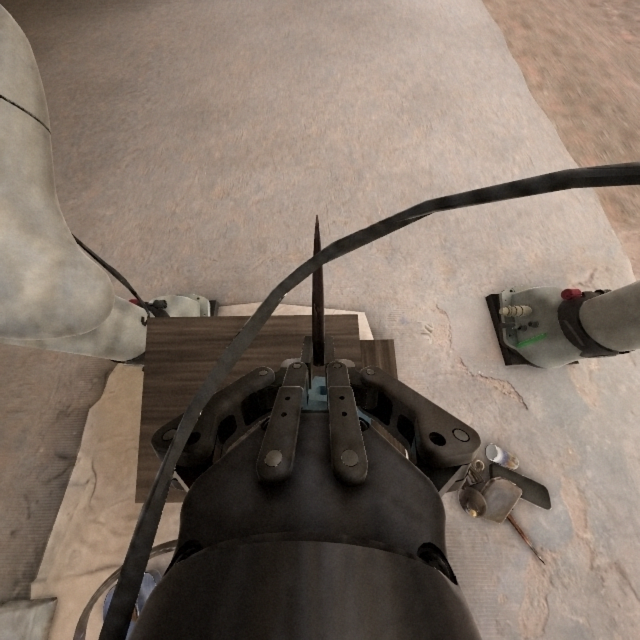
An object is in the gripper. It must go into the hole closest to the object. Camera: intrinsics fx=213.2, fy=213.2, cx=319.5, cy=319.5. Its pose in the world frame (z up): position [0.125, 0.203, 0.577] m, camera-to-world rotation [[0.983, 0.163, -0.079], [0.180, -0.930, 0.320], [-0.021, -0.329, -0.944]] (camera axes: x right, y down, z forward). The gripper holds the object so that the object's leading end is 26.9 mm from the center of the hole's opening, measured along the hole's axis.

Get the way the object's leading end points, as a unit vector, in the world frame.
[0.11, -0.67, -0.74]
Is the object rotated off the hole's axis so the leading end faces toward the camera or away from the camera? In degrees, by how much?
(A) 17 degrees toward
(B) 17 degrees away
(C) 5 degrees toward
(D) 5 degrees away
B
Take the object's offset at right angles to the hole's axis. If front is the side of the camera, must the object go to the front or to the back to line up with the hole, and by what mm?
To the back, 5 mm.
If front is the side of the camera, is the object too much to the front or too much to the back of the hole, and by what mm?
Too much to the front, 5 mm.
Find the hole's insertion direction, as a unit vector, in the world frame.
[0.16, -0.85, -0.50]
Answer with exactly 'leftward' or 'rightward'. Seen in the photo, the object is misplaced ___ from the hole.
leftward
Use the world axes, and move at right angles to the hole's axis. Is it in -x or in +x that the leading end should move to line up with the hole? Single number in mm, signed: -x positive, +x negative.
-3
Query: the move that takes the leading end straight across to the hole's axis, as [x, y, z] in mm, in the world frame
[3.0, 3.2, -4.5]
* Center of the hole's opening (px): (323, 390)
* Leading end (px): (318, 362)
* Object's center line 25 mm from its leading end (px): (318, 336)
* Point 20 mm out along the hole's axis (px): (323, 368)
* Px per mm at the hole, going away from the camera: 0.6
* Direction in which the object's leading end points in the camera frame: [0.01, 0.88, 0.47]
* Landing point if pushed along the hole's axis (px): (319, 393)
